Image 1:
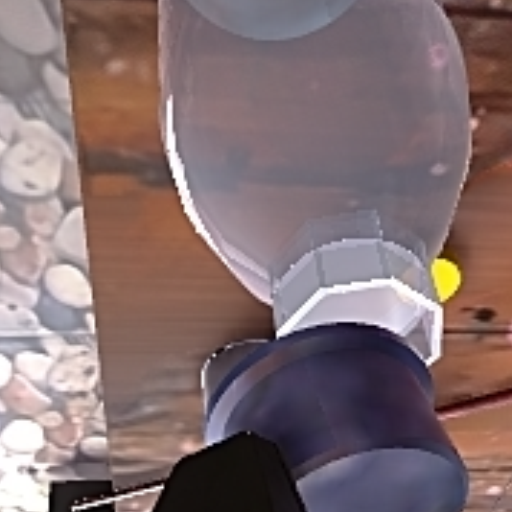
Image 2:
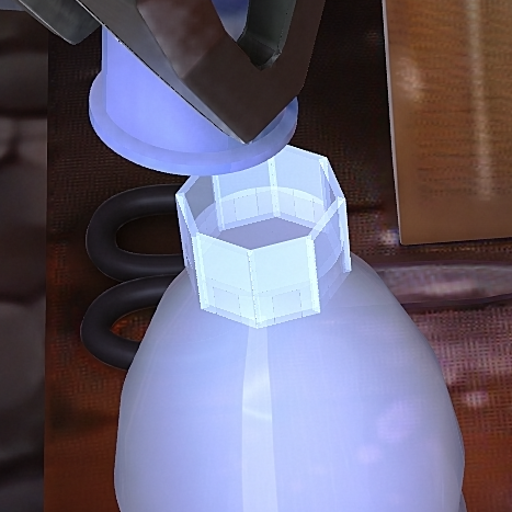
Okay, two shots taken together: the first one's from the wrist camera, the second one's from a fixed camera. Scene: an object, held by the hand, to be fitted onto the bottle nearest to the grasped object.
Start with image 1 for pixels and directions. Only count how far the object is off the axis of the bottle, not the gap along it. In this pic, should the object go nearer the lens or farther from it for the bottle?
Farther

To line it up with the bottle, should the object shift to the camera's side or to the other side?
the other side

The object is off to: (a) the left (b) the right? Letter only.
a

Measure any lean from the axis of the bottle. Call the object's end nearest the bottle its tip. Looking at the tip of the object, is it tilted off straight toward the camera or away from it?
Away

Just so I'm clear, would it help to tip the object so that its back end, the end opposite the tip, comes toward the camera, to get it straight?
No

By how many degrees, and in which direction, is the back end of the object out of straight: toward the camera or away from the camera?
2°, toward the camera

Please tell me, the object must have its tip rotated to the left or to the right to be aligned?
To the right.

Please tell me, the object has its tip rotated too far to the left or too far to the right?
Too far to the left.

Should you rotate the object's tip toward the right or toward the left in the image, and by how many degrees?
Toward the right, 9°
